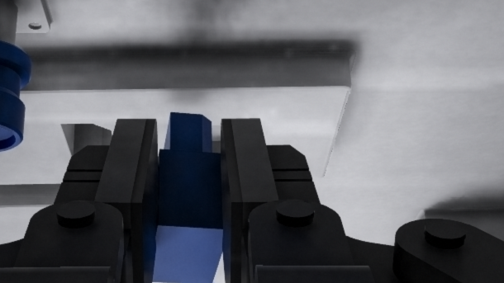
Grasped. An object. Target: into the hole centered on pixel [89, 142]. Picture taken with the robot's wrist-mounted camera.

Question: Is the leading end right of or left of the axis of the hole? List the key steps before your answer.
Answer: Leading end at (186, 138), hole at (89, 142)
Gap along the axis ≈ 8.9 mm
Pushed straight in, it lands at (186, 98)
Its miss has a component of 95.7 px right
Scale that way ≈ 4.81 px/mm
Offset = 95.7 / 4.81 = 19.9 mm
Answer: Right
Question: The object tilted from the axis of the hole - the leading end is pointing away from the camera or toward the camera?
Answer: Away
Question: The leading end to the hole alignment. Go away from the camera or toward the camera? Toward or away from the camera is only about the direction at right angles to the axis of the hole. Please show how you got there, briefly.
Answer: Leading end at (186, 138), hole at (89, 142)
Gap along the axis ≈ 8.9 mm
Pushed straight in, it lands at (186, 98)
Its miss has a component of 46.0 px toward the camera
Scale that way ≈ 2.04 px/mm
Offset = 46.0 / 2.04 = 22.5 mm
Answer: Away
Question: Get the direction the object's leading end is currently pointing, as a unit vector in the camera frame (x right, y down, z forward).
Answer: [-0.02, -0.81, 0.59]
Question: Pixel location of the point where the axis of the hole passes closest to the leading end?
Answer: (87, 180)
